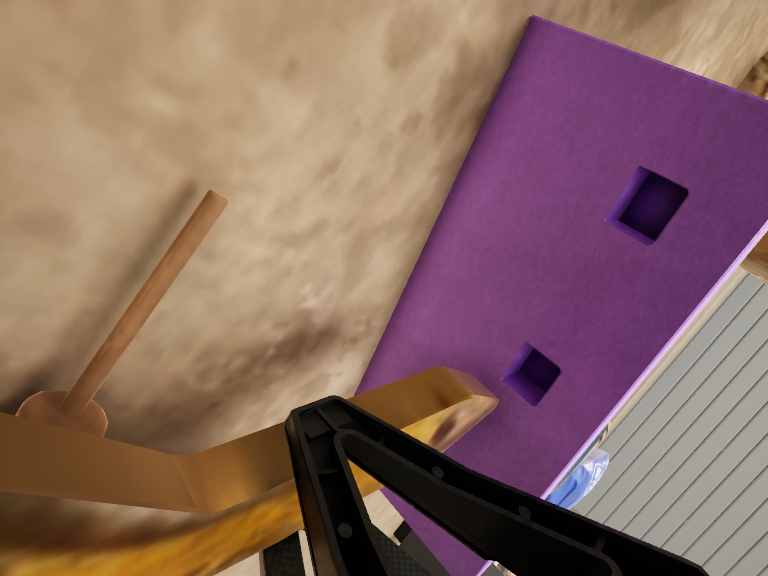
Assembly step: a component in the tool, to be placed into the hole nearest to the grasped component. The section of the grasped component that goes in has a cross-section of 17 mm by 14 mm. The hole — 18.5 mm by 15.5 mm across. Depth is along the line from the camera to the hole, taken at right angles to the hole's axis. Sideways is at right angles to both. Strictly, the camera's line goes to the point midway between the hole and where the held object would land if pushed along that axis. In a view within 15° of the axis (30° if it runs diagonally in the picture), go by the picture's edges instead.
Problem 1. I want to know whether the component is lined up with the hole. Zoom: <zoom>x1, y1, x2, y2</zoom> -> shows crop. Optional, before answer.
<zoom>340, 290, 580, 530</zoom>
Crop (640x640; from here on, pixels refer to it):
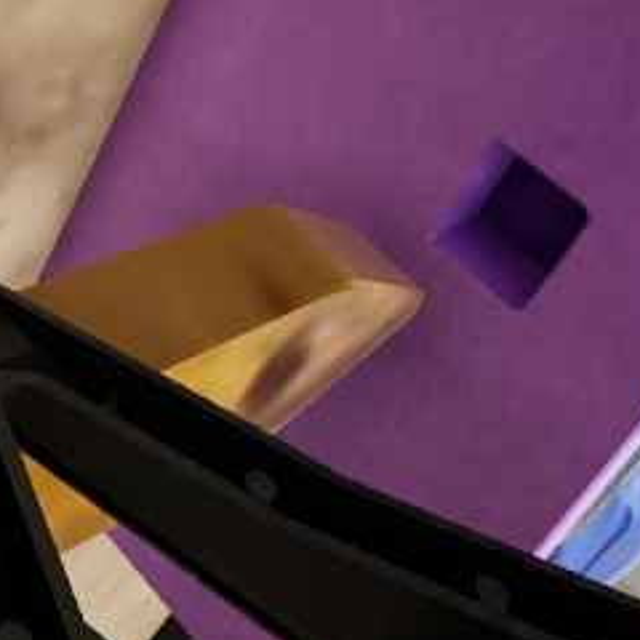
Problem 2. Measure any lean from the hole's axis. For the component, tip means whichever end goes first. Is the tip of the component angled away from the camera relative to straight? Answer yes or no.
no
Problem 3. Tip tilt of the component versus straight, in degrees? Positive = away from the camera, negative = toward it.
-5.1°
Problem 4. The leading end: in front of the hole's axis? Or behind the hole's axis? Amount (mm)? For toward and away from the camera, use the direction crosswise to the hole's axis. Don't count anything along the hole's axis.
10.7 mm behind
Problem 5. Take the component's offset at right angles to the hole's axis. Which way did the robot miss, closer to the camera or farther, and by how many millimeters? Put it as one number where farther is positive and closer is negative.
+10.7 mm
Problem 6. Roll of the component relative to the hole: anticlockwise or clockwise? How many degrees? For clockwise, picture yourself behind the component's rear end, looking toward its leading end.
1.3 deg anticlockwise
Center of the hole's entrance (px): (508, 226)
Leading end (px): (388, 265)
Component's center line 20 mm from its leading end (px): (290, 310)
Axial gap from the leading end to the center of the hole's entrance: 13.2 mm
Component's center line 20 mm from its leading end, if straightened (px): (302, 310)
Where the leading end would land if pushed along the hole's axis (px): (437, 240)
